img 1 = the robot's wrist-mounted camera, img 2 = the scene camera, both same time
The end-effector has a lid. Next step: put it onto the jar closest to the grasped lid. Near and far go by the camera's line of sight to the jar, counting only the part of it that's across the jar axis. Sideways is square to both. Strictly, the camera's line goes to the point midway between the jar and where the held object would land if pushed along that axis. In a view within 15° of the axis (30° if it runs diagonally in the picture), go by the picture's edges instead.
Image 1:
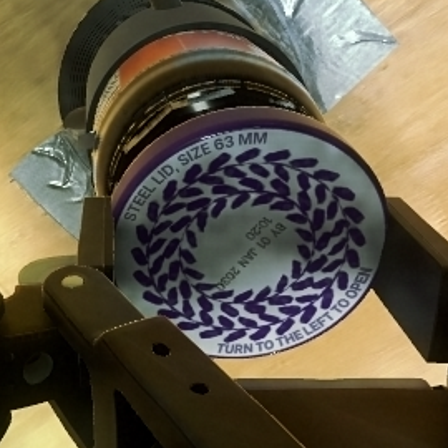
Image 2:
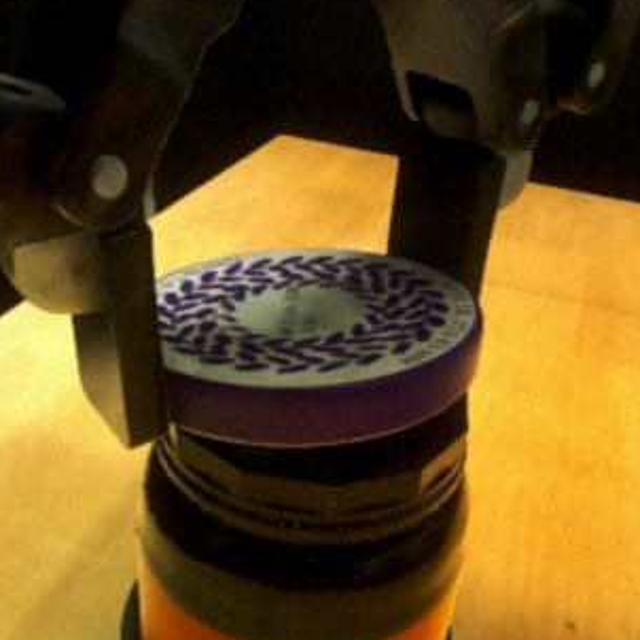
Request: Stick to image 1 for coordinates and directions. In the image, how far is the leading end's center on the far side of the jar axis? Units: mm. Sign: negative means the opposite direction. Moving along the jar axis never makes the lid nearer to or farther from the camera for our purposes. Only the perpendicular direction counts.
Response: 3.5

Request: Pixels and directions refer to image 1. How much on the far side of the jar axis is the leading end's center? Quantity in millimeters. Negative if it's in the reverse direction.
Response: 3.5

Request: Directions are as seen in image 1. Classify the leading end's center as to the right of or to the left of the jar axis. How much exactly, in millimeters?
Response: right, 0.4 mm

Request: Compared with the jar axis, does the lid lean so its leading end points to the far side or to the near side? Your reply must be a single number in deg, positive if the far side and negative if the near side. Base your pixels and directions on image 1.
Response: -7.9

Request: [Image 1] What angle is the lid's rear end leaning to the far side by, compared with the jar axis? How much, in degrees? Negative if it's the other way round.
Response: 7.9
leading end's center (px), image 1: (239,229)
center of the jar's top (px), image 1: (228,209)
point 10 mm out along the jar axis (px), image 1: (236,226)
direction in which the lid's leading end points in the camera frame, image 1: [-0.01, -0.45, 0.89]
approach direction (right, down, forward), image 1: [0.01, -0.32, 0.95]
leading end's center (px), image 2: (301,353)
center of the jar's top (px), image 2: (316,382)
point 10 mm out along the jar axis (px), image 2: (321,337)
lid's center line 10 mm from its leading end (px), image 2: (300,304)
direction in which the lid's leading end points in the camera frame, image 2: [0.02, 0.88, 0.48]
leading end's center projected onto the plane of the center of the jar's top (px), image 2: (299,377)
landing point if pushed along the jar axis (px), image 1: (235,220)
